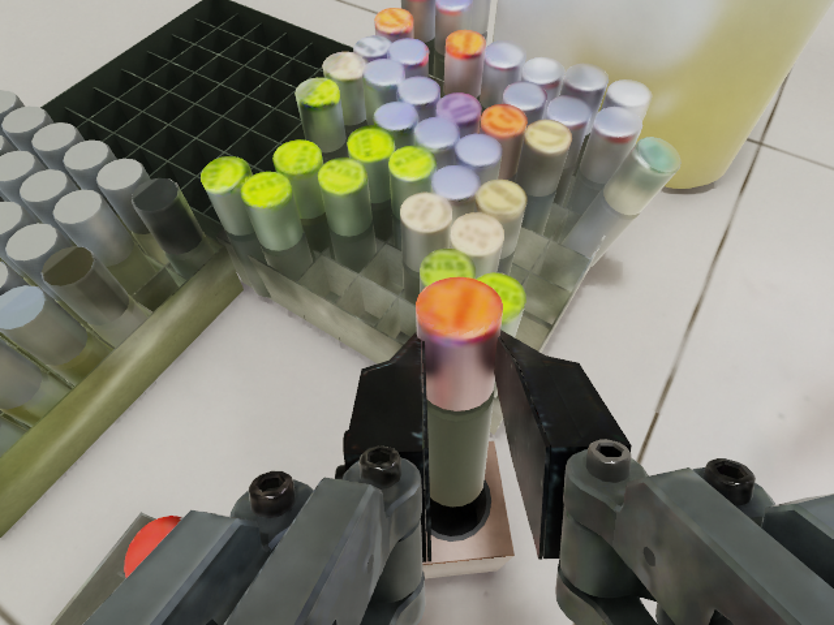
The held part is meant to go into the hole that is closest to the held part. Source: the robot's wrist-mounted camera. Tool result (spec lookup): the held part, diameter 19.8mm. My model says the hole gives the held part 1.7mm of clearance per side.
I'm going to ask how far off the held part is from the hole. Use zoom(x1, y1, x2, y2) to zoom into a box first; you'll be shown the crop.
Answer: zoom(310, 300, 610, 600)
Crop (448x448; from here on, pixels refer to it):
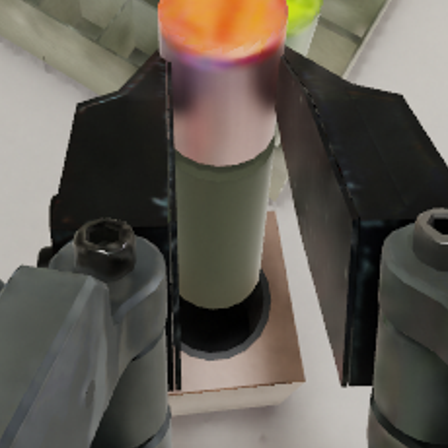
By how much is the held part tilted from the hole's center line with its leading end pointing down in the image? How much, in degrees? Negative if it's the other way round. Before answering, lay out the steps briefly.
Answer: Leading end at [213, 269]
50 mm back along its center line: [218, 122]
If it were straight, that would be at [229, 193]
The difference has a component of 74.2 px up in the image
At about 5.61 px/mm, that's 74.2 / 5.61 = 13.2 mm
Its top leans asin(13.2 / 50) = 15° that way, so its leading end points down in the image
Final answer: 15
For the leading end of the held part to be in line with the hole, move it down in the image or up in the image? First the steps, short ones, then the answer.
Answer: Leading end at [213, 269], hole at [211, 296]
Gap along the axis ≈ 8.3 mm
Pushed straight in, it lands at [211, 279]
Its miss has a component of 17.7 px up in the image
Scale that way ≈ 4.59 px/mm
Offset = 17.7 / 4.59 = 3.9 mm
Final answer: Down
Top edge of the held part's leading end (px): [211, 230]
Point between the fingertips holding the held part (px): [219, 59]
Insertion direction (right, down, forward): [0.00, 0.52, 0.85]
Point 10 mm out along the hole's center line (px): [213, 286]
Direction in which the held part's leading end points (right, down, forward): [0.03, 0.73, 0.69]
